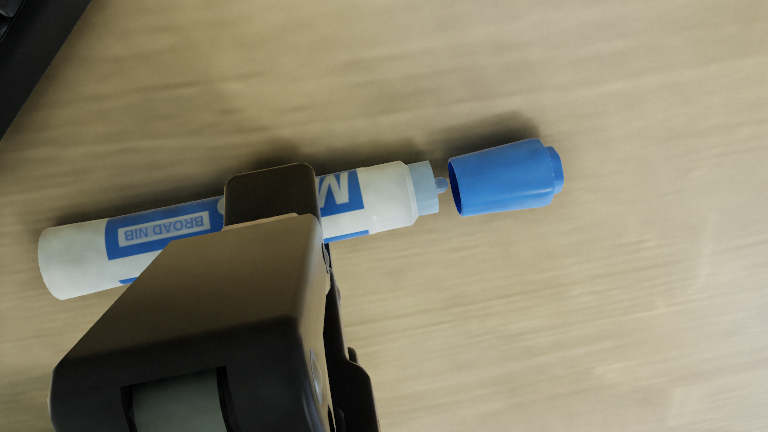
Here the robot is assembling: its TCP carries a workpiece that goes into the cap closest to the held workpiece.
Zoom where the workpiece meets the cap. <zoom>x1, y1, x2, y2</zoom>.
<zoom>310, 100, 510, 300</zoom>
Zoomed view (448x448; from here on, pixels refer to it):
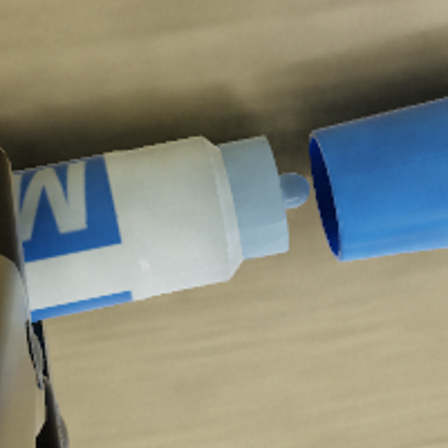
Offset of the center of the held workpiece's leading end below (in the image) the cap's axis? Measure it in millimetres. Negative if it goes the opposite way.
-1.5
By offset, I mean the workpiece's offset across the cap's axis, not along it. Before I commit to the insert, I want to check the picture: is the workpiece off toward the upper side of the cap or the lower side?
It's off toward the upper side in the picture.
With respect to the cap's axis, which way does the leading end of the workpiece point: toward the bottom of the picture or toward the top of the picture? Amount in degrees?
0°
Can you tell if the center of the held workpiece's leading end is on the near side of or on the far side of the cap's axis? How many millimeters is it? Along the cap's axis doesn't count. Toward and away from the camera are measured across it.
0.0 mm
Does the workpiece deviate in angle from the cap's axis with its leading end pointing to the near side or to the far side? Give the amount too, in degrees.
0°
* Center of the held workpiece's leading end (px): (309, 186)
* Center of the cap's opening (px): (324, 196)
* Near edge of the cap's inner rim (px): (334, 195)
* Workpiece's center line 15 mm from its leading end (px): (182, 212)
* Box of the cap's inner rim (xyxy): [310, 137, 340, 255]
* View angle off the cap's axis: 82°
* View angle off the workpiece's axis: 82°
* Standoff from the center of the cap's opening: 1.5 mm
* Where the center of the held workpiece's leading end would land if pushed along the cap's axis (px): (322, 183)
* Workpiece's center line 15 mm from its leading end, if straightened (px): (182, 212)
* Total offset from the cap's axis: 1.5 mm
